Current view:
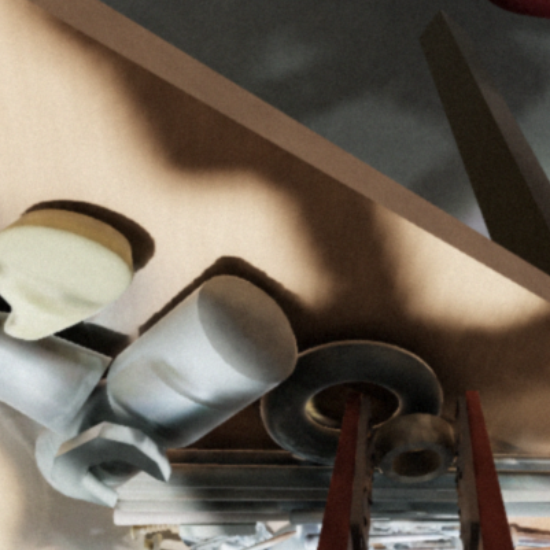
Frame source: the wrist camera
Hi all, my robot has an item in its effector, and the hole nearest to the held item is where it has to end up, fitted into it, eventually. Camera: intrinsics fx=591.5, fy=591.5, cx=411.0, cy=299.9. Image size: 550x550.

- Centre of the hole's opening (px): [353, 421]
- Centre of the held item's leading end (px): [413, 438]
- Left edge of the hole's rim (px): [294, 427]
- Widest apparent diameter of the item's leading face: 80 px
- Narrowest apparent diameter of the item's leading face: 46 px
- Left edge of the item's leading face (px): [373, 442]
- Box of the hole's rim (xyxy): [294, 382, 412, 455]
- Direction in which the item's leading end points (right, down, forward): [-0.11, -0.67, 0.73]
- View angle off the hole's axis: 53°
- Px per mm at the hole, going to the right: 3.6
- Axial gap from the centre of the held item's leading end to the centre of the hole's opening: 3.4 mm
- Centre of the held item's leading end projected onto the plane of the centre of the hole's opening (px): [412, 428]
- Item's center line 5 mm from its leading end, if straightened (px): [415, 452]
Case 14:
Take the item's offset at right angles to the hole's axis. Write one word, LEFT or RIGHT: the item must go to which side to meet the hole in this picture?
LEFT
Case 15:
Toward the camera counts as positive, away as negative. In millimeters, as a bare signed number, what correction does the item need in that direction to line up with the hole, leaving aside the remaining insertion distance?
6.2
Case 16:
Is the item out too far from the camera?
Yes
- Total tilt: 1°
